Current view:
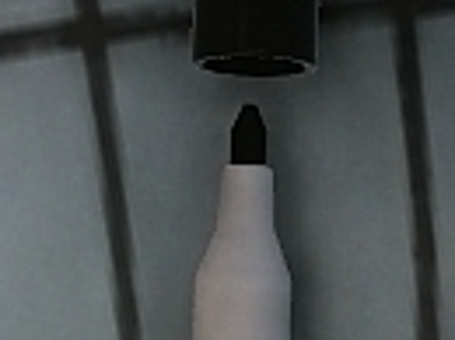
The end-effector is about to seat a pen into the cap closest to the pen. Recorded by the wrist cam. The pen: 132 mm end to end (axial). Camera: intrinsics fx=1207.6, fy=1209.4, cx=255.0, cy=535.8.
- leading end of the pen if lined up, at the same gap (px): (253, 108)
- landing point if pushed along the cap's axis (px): (251, 62)
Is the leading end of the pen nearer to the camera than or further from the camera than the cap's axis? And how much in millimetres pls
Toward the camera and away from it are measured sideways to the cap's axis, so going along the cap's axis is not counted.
Hard to tell from this view: somewhere between 8 mm nearer and 2 mm further. A closer look or another angle would help.
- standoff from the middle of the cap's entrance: 5 mm
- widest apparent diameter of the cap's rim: 100 px
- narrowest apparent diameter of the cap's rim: 18 px
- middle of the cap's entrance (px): (254, 66)
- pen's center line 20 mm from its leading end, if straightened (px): (245, 279)
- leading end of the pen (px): (249, 104)
